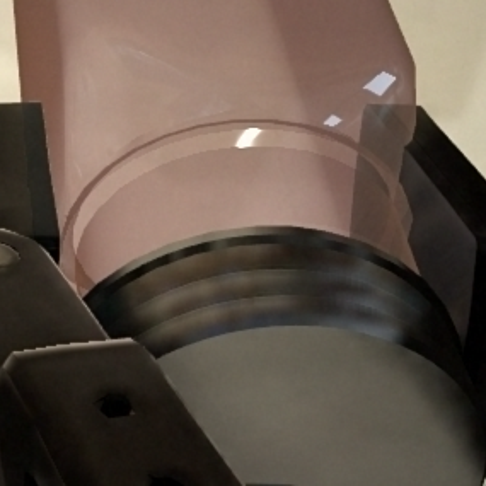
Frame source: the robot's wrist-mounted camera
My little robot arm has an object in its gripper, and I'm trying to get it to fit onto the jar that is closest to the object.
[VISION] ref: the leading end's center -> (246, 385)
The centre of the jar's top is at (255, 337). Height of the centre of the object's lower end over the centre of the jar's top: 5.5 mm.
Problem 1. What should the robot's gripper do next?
Swing the object's rear end 2.2° to the left and 8.0° further from the camera, pivoting on its leading end. Move the object 1.8 mm to the right. Then push it straight on.
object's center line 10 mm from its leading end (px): (263, 462)
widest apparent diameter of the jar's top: 347 px
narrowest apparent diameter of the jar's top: 211 px
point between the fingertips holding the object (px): (193, 179)
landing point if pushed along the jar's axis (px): (239, 342)
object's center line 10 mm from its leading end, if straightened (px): (261, 471)
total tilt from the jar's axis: 8.3°
